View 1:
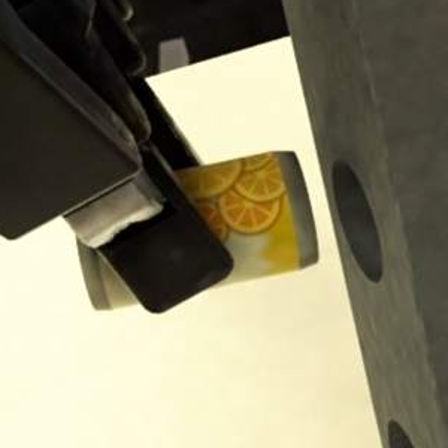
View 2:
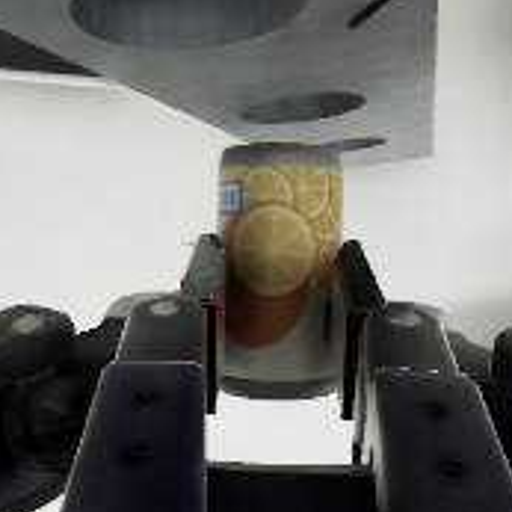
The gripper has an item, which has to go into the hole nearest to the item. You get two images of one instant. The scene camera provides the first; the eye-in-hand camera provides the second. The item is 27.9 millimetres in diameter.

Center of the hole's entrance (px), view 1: (356, 220)
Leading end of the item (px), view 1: (305, 206)
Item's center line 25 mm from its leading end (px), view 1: (198, 228)
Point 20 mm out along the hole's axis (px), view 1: (272, 245)
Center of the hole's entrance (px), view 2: (302, 109)
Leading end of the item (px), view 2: (280, 152)
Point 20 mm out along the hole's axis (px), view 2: (312, 197)
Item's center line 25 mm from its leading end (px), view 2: (278, 266)
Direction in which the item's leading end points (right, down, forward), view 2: [0.02, -1.00, 0.05]
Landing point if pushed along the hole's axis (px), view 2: (275, 109)
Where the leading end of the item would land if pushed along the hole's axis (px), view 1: (344, 194)
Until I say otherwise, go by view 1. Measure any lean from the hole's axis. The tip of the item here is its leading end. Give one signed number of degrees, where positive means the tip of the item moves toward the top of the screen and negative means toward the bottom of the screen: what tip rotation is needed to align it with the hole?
5
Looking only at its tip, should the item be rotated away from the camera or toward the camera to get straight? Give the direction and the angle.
Away from the camera, 6°
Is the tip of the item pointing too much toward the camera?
Yes
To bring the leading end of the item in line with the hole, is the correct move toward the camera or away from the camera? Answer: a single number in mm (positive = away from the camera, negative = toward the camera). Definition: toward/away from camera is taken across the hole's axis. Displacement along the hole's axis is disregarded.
-3.1
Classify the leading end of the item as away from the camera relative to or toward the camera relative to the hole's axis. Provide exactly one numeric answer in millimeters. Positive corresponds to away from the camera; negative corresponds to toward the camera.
+3.1
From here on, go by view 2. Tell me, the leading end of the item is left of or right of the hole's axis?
Left
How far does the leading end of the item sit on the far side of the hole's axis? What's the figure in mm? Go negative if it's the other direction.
-3.7
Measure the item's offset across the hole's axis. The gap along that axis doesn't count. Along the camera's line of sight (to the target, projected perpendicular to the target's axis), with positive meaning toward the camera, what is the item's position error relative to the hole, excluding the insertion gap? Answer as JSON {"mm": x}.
{"mm": 3.7}
